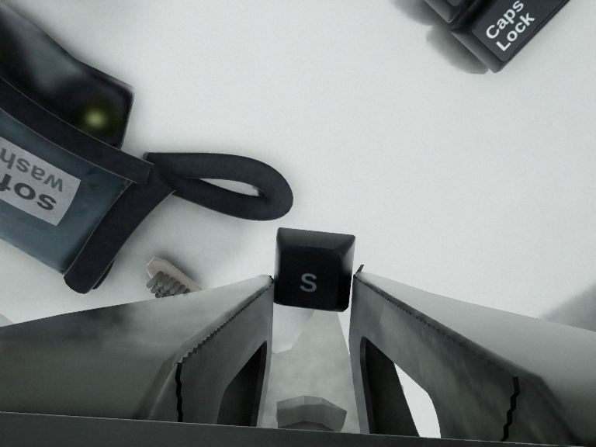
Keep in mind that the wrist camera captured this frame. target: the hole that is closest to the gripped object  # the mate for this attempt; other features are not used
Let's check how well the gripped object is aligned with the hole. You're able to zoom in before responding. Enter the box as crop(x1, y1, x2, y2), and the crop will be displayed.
crop(140, 117, 470, 447)
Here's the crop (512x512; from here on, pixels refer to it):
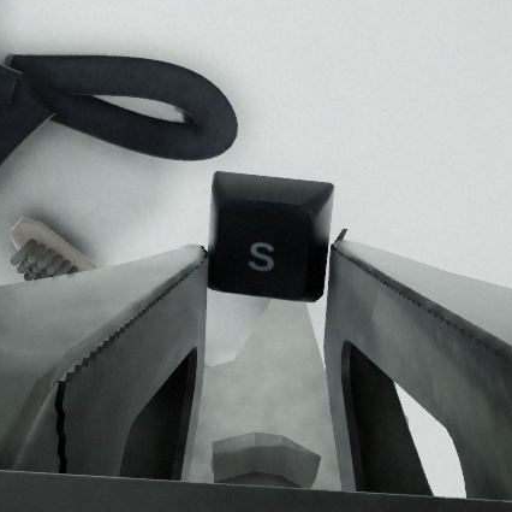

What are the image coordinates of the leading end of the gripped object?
(261, 298)

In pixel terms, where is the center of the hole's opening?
(263, 464)

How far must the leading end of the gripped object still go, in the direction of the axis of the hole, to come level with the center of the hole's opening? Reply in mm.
34.5 mm

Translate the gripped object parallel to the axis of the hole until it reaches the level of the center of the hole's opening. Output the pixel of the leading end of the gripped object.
(260, 454)

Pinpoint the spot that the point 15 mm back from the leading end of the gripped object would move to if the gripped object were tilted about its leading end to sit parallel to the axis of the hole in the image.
(262, 212)

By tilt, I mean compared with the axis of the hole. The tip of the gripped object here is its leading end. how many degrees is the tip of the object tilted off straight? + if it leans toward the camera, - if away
+15°

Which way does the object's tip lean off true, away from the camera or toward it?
Toward

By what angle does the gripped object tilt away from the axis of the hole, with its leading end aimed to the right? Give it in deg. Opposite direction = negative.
-4

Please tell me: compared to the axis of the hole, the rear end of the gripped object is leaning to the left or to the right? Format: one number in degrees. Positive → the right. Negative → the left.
4

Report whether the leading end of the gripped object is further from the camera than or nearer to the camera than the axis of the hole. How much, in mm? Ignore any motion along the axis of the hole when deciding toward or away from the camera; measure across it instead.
further, 2.0 mm

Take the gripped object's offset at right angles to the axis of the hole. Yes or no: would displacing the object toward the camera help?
Yes
